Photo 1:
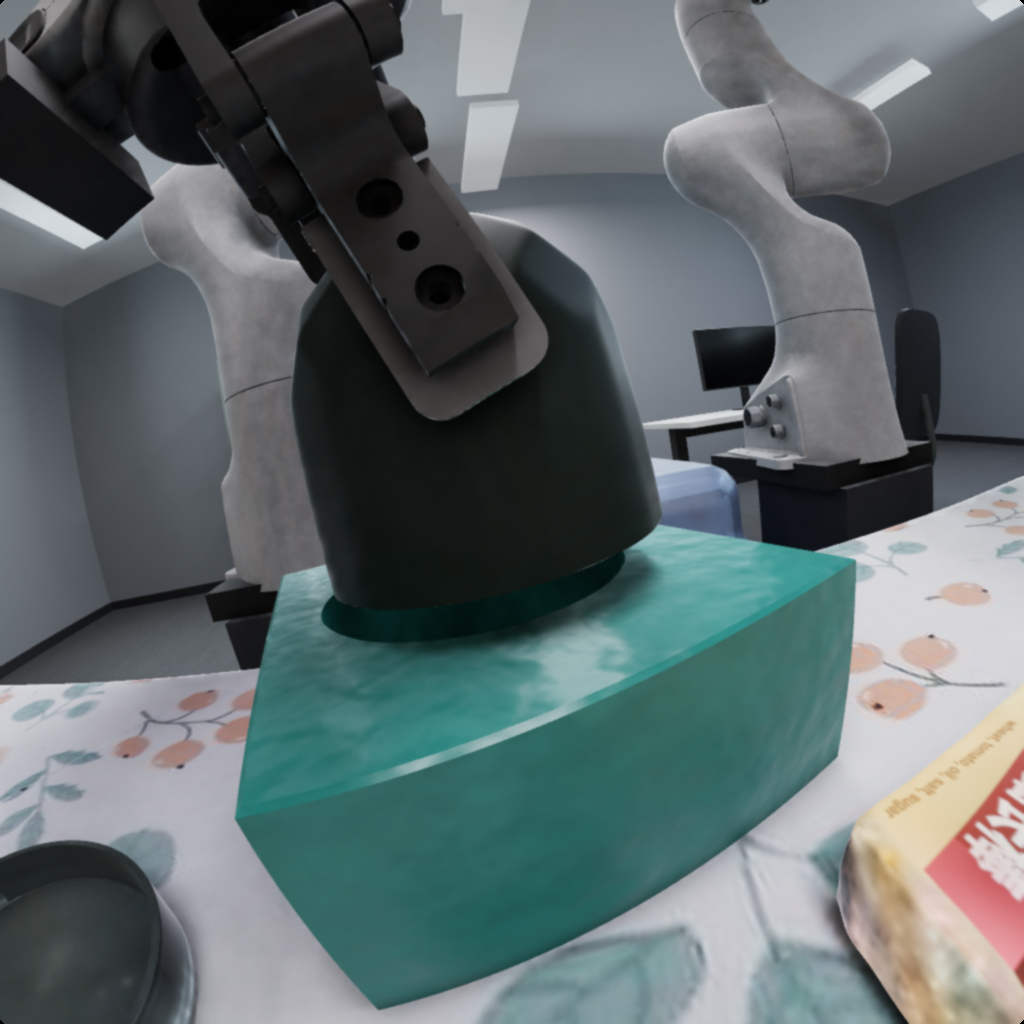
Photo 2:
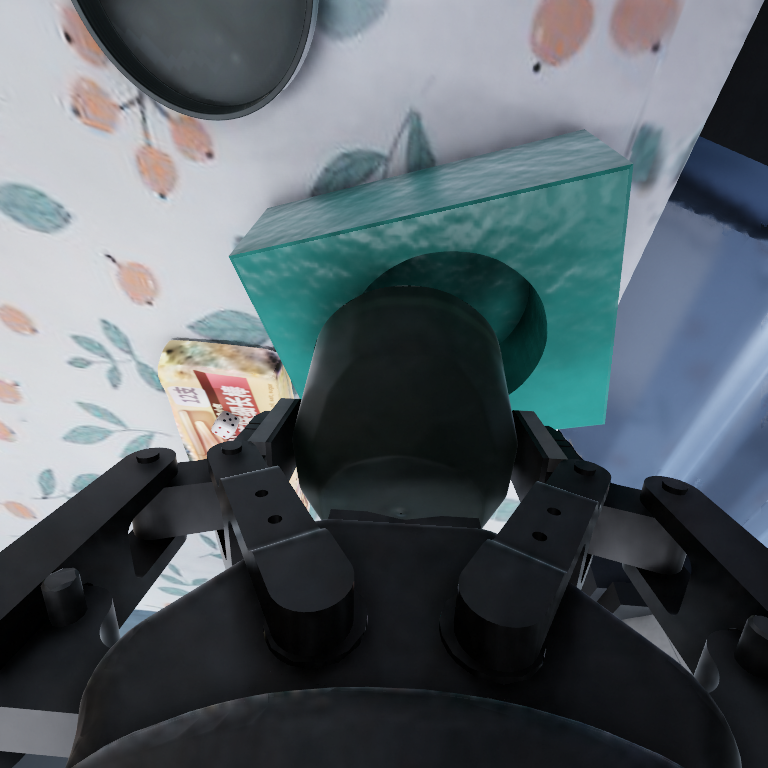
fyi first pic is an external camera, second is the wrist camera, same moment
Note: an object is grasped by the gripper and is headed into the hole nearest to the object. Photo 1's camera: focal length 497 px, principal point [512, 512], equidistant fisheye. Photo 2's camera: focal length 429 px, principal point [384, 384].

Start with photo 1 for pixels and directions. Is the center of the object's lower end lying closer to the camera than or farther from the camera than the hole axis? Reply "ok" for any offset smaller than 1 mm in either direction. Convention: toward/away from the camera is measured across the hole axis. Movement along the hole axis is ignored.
Closer

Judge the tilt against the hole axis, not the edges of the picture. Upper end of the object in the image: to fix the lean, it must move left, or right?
right

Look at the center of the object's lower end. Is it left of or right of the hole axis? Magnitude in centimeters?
Right, 0.76 cm

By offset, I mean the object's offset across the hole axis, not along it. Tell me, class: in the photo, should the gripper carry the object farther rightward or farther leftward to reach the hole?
It should carry it farther leftward.

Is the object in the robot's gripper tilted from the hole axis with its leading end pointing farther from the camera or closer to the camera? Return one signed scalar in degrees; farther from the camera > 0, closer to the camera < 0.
0
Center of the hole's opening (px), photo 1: [470, 575]
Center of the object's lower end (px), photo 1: [495, 542]
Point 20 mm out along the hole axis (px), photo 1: [455, 502]
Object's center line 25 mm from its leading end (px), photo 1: [469, 436]
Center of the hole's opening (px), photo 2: [445, 344]
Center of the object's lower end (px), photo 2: [406, 372]
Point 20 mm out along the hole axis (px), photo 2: [447, 375]
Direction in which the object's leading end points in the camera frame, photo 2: [0.06, -0.61, 0.79]
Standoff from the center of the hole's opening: 1.11 cm
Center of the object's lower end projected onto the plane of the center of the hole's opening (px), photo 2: [406, 356]
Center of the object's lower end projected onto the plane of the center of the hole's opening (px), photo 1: [504, 586]
